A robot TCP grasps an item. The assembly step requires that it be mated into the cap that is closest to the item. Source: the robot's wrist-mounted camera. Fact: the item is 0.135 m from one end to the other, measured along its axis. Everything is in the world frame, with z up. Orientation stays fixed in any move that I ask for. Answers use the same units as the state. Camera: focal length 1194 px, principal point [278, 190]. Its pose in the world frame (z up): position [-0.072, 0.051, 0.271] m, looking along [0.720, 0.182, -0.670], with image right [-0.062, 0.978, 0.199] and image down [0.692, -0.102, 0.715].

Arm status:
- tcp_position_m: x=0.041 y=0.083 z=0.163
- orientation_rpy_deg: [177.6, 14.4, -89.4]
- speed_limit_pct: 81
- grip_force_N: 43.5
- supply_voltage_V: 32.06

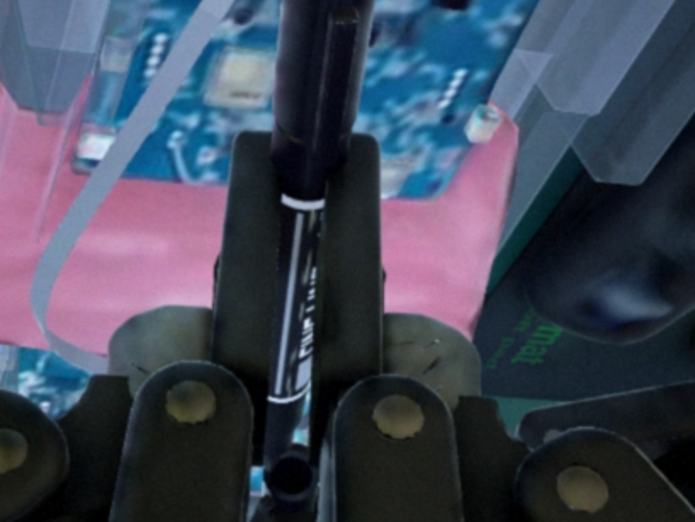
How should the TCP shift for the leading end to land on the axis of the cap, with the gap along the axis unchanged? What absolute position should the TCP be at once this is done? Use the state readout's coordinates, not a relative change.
x=0.041 y=0.087 z=0.164

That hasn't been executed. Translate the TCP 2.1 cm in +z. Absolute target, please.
x=0.041 y=0.083 z=0.184
